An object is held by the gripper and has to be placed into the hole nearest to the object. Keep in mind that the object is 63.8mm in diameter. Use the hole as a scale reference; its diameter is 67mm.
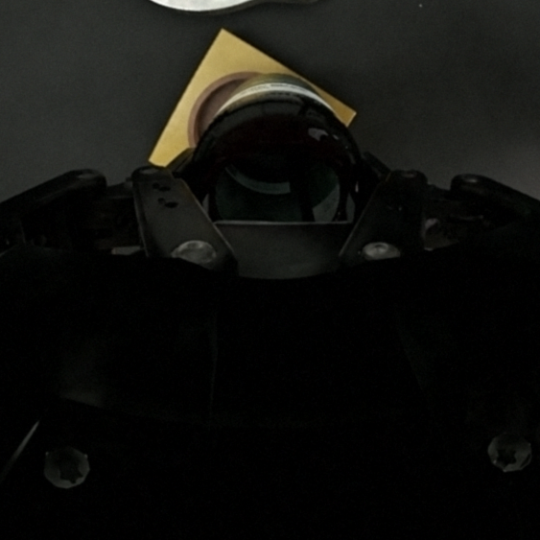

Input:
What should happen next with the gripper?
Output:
Tilt the object's tail end 5° toward the top of the picture, pivoting on its leading end. Shift the object 16.8 mm to the left and 5.2 mm toward the bottom of the picture. Then slide it straight in.
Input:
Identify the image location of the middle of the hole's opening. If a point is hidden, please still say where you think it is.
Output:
(247,133)
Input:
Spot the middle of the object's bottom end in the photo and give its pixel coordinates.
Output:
(274,126)
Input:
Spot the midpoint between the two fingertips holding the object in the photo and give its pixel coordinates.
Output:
(276,170)
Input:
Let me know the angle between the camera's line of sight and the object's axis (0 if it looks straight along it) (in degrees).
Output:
14
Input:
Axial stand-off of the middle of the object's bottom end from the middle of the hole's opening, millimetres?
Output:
Hard to tell when looking along the axis: probably 0 to 14 mm. A side view would settle it.
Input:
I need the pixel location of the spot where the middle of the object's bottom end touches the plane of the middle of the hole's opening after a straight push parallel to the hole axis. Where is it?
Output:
(274,124)
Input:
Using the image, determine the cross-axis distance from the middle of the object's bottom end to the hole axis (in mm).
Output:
17.6
